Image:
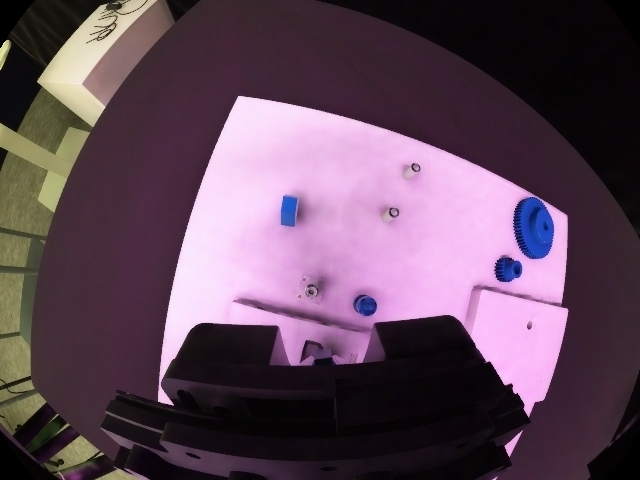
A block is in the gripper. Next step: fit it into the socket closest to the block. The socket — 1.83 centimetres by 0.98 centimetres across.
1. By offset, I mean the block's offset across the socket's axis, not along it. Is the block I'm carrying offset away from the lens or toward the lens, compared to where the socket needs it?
It's offset away from the lens.
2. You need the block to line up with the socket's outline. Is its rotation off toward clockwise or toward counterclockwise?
It's off toward counterclockwise.
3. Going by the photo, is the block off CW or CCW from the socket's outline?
It's off 22.1° CCW.
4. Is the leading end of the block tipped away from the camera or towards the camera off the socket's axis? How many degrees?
Away, 1.1°
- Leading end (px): (323, 360)
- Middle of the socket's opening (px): (312, 357)
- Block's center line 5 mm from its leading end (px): (323, 362)
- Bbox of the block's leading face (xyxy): [315, 348, 330, 371]
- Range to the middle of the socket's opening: 18.1 cm
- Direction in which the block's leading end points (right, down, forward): [-0.01, 0.12, 0.99]
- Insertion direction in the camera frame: [-0.08, 0.12, 0.99]
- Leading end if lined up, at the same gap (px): (312, 357)
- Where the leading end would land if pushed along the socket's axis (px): (323, 359)
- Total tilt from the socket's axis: 4.1°
